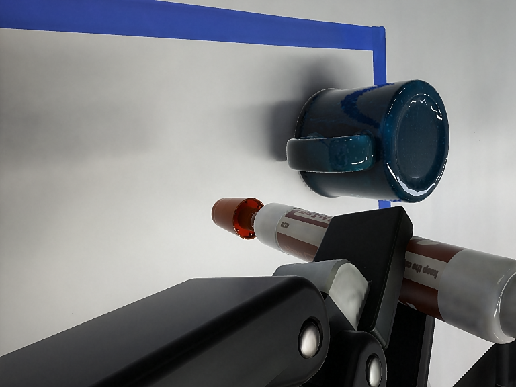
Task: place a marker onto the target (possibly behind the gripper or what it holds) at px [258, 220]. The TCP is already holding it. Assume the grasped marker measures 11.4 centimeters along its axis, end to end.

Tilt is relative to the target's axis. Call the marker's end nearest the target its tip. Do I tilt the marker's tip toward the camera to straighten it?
Yes.

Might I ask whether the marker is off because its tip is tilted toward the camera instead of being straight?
No

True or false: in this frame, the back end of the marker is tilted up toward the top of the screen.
False

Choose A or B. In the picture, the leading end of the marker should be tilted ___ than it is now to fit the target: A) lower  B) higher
A

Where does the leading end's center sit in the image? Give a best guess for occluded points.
[272, 223]

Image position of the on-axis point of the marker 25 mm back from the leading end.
[309, 236]

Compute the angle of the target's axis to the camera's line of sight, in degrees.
38

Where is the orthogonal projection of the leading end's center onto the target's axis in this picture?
[273, 224]

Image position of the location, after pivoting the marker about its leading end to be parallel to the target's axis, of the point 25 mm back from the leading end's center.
[316, 234]

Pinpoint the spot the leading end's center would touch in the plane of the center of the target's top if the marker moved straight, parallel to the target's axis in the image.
[257, 220]

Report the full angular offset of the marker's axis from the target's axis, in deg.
8
